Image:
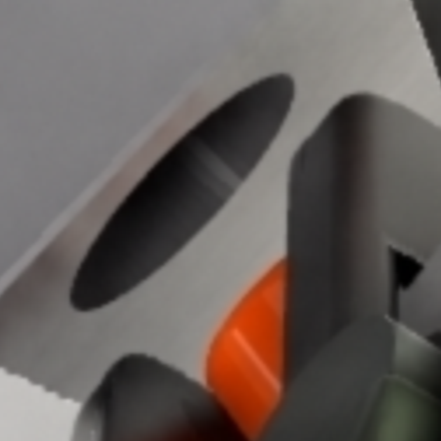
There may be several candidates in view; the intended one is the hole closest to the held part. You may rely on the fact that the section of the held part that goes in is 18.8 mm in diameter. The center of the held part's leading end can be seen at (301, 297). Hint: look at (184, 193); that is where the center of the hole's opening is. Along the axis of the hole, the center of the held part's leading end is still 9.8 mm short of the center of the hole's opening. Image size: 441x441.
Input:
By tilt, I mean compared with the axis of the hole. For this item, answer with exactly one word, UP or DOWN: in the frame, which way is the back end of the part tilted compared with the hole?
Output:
DOWN
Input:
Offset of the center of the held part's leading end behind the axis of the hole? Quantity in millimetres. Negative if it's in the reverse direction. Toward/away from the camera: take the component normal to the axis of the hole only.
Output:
3.0
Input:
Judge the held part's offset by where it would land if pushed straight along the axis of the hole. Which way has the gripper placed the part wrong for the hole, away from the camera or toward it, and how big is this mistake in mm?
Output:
Away from the camera, 3.0 mm.
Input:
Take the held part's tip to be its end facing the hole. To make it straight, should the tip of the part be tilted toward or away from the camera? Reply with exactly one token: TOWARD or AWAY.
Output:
TOWARD
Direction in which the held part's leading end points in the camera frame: [-0.65, -0.65, 0.39]
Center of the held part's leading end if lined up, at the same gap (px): (292, 294)
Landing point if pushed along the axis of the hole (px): (195, 198)
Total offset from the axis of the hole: 3.0 mm
